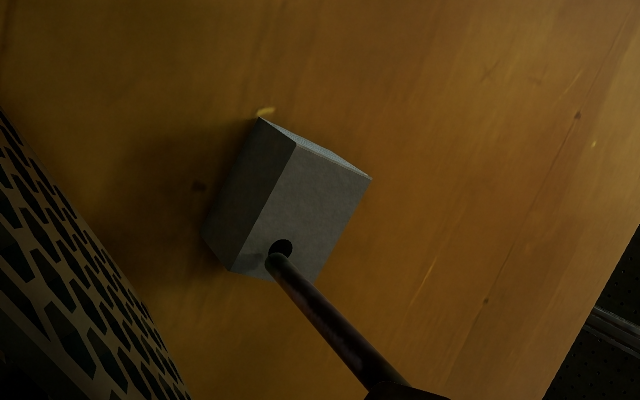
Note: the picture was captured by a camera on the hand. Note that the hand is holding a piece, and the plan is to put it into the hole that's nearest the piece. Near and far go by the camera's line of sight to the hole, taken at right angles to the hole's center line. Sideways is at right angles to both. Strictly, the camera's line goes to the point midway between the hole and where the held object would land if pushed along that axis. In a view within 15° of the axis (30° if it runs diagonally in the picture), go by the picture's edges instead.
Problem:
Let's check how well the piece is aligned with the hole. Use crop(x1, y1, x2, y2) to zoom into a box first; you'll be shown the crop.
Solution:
crop(210, 190, 330, 310)
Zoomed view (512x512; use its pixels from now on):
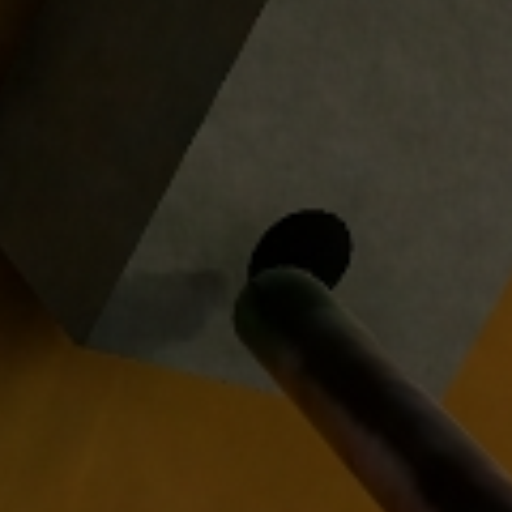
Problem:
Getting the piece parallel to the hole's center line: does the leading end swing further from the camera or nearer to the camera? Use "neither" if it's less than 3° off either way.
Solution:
Nearer
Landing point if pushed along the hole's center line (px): [254, 283]
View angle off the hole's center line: 41.7°
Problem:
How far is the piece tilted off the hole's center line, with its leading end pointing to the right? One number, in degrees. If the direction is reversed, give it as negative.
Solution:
0.0
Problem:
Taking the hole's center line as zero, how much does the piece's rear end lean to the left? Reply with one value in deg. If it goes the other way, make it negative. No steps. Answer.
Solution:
0.0
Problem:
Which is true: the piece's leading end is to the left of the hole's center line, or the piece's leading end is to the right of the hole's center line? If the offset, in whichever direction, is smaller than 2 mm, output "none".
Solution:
Left
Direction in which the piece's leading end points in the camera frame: [-0.39, -0.26, 0.88]
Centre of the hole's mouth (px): [300, 259]
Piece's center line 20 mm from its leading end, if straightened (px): [379, 421]
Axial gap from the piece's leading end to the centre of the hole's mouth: 4 mm
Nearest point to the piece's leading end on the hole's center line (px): [320, 279]
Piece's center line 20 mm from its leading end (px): [349, 389]
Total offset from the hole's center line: 5 mm
